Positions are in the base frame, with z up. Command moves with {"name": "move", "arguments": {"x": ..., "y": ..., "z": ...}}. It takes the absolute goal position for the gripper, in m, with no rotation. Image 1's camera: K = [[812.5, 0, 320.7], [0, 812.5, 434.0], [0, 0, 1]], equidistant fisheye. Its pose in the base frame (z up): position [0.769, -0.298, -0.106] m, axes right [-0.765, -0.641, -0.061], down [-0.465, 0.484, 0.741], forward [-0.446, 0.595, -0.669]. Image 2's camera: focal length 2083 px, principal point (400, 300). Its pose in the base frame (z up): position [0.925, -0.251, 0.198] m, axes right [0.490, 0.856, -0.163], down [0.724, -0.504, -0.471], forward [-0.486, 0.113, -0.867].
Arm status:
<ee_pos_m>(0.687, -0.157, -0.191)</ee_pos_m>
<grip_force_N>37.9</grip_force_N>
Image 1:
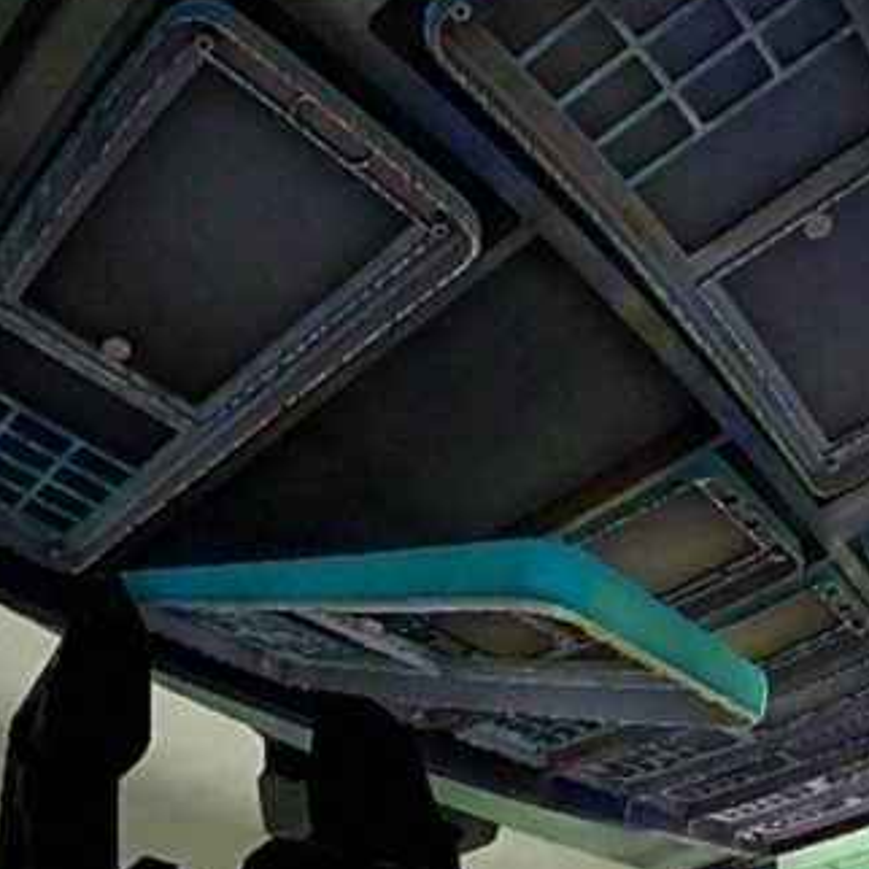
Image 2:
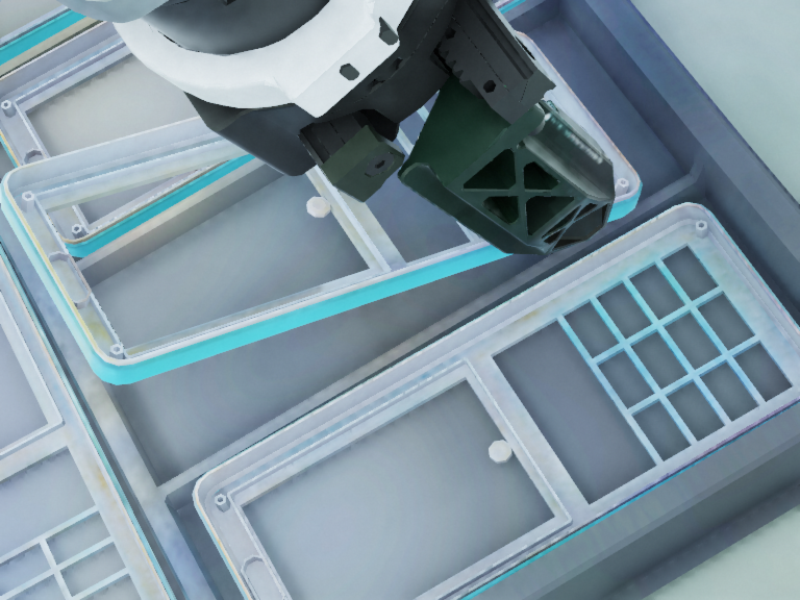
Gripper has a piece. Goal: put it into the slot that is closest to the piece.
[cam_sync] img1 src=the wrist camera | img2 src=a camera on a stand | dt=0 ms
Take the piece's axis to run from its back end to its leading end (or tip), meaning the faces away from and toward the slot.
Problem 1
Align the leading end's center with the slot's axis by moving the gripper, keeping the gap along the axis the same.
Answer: {"name": "move", "arguments": {"x": 0.680, "y": -0.149, "z": -0.191}}

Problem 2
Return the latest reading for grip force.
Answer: 37.9 N

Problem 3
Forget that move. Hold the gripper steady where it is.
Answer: {"name": "move", "arguments": {"x": 0.687, "y": -0.157, "z": -0.191}}
